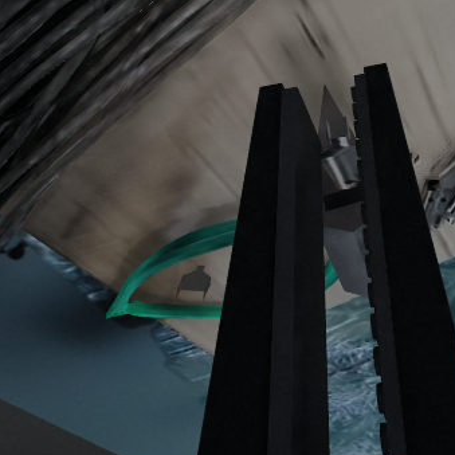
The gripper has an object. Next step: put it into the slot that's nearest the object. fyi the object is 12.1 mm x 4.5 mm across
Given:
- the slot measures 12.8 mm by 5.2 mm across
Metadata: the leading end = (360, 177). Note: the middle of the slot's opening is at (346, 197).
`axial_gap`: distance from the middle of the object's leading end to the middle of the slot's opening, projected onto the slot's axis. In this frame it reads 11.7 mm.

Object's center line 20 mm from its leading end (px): (348, 151)
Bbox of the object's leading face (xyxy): [336, 164, 385, 190]
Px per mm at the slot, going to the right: 3.6
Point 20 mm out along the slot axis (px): (329, 150)
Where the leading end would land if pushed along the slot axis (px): (369, 203)
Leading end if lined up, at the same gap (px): (336, 170)
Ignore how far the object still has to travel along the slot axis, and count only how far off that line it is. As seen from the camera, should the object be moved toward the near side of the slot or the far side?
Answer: far
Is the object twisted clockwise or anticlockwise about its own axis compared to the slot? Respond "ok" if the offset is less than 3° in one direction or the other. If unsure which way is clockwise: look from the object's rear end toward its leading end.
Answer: Clockwise
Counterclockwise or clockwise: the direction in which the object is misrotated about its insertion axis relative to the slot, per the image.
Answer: clockwise
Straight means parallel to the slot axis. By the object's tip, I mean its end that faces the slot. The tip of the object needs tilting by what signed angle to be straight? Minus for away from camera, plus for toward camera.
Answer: +20°
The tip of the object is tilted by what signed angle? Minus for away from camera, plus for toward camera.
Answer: -20°
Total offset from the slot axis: 0.007 m
